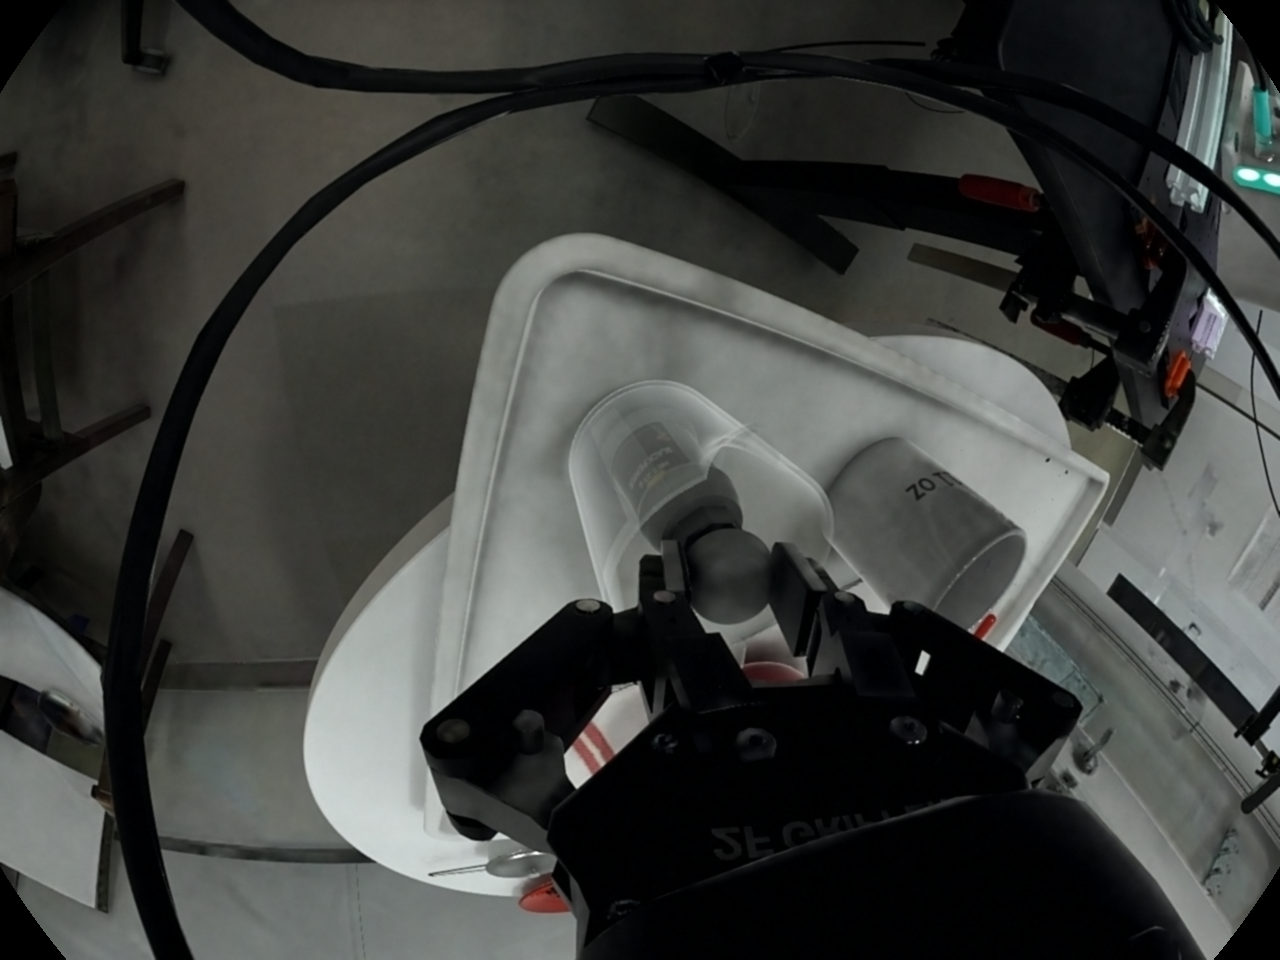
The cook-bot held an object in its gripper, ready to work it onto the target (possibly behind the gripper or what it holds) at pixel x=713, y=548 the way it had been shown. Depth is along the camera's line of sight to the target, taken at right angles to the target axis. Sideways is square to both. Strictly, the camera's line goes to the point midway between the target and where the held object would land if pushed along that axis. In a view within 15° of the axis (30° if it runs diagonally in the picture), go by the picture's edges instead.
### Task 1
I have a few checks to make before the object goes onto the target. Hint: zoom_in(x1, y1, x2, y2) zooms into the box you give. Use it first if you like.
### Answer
zoom_in(650, 510, 790, 650)
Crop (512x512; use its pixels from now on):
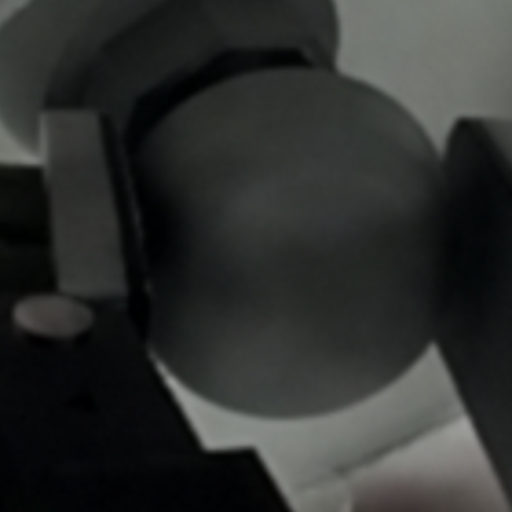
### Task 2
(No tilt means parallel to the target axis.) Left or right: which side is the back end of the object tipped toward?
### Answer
Left
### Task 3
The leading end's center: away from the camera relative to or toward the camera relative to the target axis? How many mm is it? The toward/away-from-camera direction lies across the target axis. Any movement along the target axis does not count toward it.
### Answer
Away, 2 mm
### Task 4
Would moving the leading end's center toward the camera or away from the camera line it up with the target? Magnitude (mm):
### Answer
Toward, 2 mm
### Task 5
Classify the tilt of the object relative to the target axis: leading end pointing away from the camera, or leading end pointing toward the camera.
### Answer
Away
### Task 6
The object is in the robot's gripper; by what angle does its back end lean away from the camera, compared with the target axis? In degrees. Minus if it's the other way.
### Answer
-24
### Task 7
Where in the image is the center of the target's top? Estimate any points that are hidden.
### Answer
(232, 139)
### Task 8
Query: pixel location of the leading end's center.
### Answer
(281, 229)
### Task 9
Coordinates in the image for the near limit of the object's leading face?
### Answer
(200, 92)
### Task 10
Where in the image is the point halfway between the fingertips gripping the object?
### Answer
(272, 218)
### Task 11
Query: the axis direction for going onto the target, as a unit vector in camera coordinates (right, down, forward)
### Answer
[-0.31, -0.52, 0.80]
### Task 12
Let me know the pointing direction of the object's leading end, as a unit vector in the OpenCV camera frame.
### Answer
[0.00, -0.27, 0.96]
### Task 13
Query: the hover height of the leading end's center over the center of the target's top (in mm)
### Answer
10 mm
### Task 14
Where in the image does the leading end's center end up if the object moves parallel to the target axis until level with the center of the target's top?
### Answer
(233, 157)
